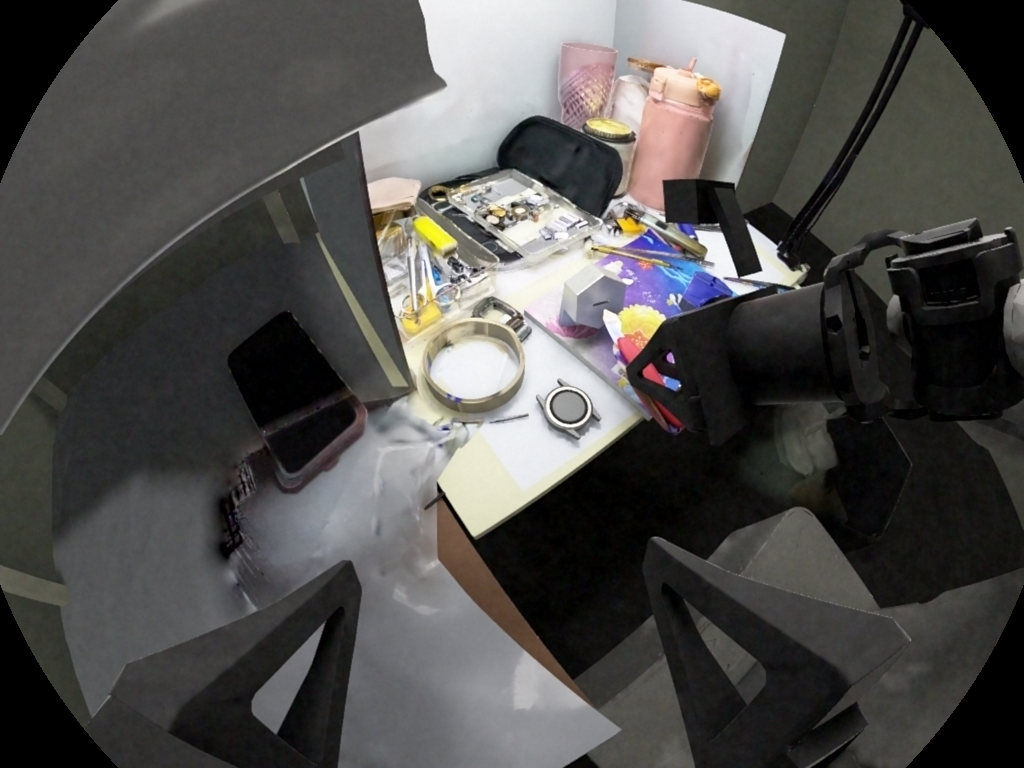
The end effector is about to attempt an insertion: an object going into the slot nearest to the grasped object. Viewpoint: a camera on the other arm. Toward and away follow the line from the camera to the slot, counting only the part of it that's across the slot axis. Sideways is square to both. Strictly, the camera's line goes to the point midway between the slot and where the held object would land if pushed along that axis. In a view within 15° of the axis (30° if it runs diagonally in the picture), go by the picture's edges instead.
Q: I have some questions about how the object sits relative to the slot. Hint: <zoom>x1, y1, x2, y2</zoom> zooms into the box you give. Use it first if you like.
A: <zoom>560, 280, 660, 380</zoom>
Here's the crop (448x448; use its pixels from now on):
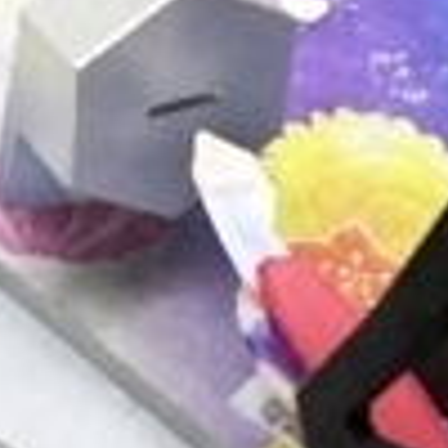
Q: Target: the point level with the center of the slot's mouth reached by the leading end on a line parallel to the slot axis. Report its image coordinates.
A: (190, 124)
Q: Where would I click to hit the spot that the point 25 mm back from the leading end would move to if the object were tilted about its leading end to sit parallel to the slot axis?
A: (269, 209)
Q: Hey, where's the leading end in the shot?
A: (199, 133)
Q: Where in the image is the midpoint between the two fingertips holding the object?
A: (357, 398)
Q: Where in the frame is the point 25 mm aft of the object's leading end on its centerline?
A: (268, 235)
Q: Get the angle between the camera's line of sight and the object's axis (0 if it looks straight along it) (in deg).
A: 62
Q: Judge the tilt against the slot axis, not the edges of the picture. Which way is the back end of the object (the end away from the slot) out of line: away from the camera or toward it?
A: Away from the camera
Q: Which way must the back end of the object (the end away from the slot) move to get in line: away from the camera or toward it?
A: Toward it
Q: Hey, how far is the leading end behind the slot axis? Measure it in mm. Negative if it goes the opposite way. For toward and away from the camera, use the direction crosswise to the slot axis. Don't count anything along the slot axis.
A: 4.9
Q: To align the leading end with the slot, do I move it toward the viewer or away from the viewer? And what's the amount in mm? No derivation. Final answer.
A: 4.9 mm toward
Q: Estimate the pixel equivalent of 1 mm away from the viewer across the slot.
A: 3.8
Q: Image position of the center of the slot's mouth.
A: (185, 103)
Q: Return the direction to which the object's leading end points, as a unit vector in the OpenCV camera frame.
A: [-0.39, -0.82, 0.43]
